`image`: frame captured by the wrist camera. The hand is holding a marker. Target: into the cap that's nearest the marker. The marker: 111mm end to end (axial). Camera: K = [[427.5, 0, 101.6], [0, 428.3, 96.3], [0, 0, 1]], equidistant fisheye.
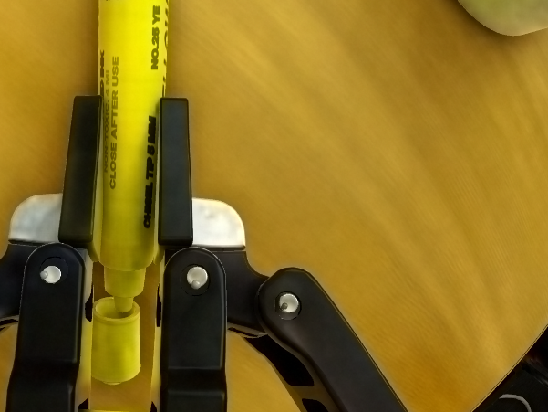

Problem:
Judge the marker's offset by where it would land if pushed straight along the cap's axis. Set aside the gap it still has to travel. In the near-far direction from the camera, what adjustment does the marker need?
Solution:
Move it farther from the camera.

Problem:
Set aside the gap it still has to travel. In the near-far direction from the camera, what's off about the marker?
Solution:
It's too near the camera.

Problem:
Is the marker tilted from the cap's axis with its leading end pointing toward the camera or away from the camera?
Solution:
Away

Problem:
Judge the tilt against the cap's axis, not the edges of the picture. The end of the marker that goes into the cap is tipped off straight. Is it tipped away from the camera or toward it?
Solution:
away

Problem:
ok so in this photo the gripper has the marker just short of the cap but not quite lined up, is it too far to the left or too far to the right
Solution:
too far to the right

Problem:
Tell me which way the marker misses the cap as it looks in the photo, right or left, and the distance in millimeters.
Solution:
Right, 2 millimeters

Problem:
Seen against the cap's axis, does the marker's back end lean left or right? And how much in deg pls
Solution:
Right, 0.1°

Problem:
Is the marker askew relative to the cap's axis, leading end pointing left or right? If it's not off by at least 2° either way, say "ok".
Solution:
ok

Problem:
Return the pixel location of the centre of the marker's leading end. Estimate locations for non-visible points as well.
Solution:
x=122, y=312

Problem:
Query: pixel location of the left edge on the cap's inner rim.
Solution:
x=95, y=307

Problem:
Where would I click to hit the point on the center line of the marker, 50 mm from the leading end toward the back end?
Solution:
x=129, y=154

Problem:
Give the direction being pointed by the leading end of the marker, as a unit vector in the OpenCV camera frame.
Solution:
[-0.02, 0.99, 0.11]

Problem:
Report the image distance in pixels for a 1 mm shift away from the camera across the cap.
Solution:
1.6

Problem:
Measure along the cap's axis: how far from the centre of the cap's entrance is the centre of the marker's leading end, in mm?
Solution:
2 mm

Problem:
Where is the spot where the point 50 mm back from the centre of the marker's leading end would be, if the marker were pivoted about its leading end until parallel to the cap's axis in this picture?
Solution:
x=129, y=152

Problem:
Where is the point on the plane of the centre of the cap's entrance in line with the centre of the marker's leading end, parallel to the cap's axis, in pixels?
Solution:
x=122, y=317
